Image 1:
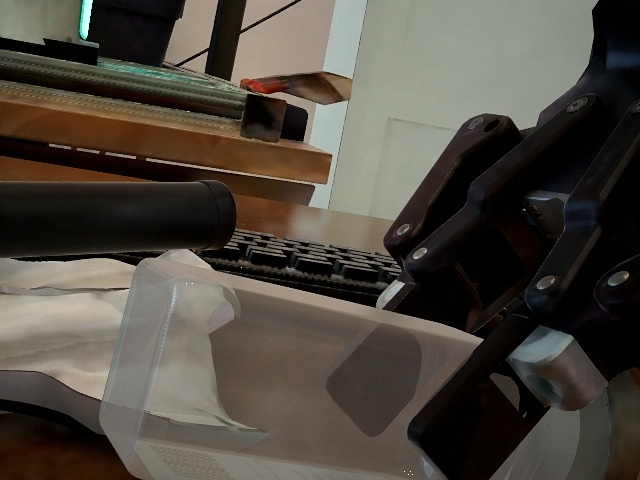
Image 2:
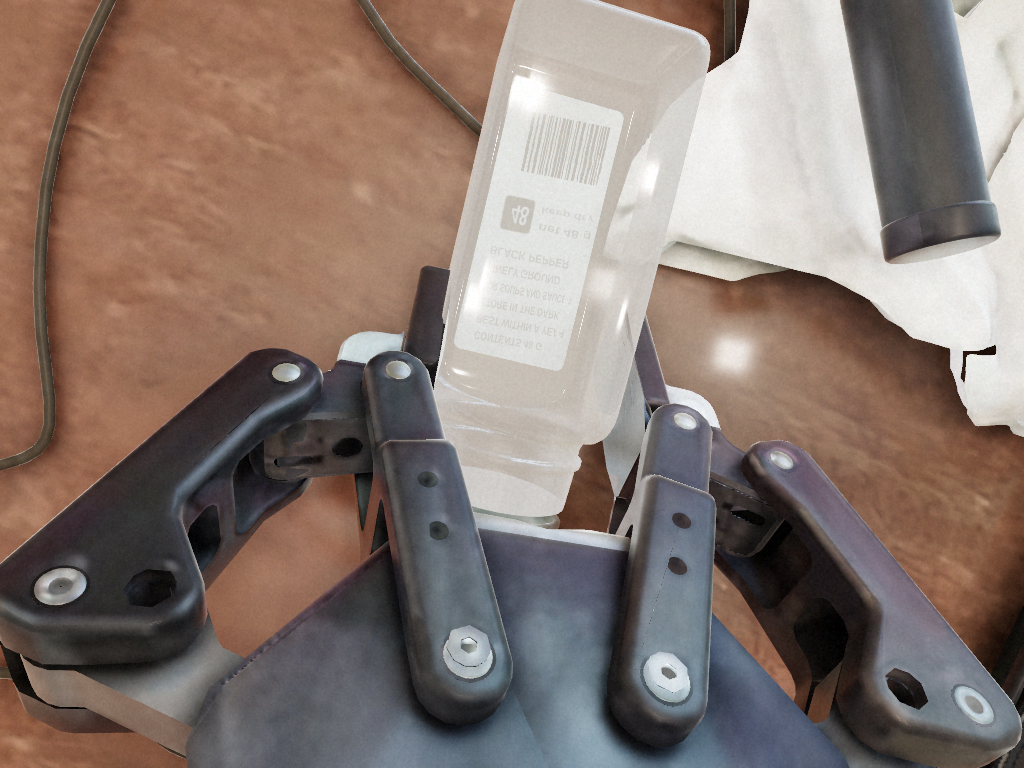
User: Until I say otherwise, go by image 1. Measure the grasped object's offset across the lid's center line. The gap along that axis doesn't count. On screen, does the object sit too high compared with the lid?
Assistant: No
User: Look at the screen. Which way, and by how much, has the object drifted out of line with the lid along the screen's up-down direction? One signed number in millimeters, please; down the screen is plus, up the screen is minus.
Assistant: +1.1 mm
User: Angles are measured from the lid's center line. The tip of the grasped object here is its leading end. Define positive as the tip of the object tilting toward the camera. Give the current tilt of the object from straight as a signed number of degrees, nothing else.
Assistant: -3
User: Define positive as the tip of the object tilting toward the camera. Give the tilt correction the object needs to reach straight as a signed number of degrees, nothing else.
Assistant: 3
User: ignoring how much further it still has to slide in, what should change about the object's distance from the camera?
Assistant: make it closer
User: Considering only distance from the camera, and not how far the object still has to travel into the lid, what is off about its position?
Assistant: It is too far from the camera
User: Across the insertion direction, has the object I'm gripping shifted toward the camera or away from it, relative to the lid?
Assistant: It has shifted away from the camera.
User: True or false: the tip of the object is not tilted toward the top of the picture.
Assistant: True
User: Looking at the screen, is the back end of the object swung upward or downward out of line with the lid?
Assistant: upward
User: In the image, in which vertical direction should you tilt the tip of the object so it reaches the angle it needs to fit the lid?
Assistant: Up
